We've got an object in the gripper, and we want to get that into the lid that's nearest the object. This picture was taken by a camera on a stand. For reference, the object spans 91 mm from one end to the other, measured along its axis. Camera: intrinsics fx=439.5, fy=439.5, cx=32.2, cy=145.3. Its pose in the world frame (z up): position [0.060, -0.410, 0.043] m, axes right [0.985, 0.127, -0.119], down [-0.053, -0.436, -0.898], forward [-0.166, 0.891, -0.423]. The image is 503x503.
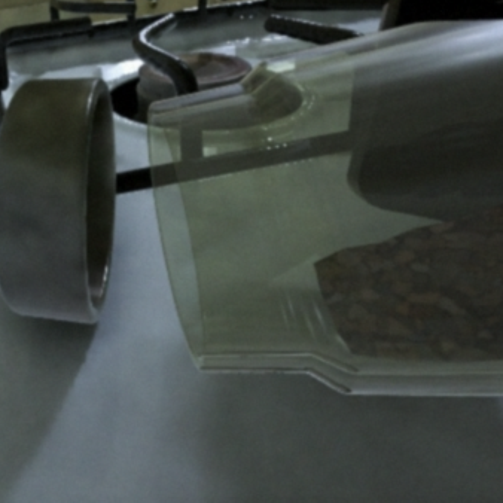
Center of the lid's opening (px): x=103, y=197
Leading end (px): x=177, y=228
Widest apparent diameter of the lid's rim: 217 px
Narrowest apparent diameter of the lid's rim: 28 px
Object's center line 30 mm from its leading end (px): x=429, y=197
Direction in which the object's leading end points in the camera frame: [-0.91, 0.20, 0.37]
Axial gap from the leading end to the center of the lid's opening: 12.5 mm
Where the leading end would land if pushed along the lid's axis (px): x=93, y=222
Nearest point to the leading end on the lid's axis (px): x=175, y=200
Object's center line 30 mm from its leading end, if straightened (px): x=422, y=243
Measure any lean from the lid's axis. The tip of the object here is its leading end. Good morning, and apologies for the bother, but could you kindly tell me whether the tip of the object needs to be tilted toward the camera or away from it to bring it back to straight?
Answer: Toward
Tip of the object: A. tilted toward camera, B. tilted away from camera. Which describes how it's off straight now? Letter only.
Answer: B
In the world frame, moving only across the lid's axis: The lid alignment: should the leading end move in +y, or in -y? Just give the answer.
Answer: +y
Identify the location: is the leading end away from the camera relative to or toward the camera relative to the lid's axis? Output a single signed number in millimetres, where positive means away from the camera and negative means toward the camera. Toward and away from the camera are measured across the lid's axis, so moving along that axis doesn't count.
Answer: -12.0
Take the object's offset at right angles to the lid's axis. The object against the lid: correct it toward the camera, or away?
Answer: away
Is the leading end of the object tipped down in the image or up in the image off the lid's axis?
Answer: Down
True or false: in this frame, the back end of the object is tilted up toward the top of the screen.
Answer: True
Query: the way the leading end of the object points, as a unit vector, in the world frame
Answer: [-0.97, 0.13, -0.23]
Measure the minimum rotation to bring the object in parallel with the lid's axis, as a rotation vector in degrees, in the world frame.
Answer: [2, 13, 0]
